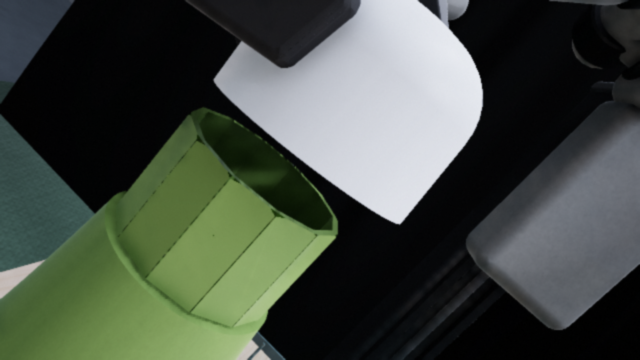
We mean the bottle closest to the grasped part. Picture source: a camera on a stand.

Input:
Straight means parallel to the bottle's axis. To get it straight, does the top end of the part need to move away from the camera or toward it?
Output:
Toward
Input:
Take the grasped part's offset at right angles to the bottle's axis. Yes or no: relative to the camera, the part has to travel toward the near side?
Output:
No
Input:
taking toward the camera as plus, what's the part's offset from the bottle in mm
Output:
+4 mm
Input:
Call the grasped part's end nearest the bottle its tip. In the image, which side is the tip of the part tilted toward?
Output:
Right
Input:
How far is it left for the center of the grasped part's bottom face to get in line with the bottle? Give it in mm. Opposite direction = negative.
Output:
+3
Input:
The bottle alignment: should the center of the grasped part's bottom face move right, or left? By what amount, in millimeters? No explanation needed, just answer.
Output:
left, 3 mm
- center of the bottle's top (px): [269, 170]
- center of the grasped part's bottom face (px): [309, 151]
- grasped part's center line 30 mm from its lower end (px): [408, 19]
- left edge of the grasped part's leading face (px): [215, 81]
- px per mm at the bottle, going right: 5.0
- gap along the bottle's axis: 9 mm
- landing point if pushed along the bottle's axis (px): [279, 185]
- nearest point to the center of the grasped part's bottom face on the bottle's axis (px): [298, 137]
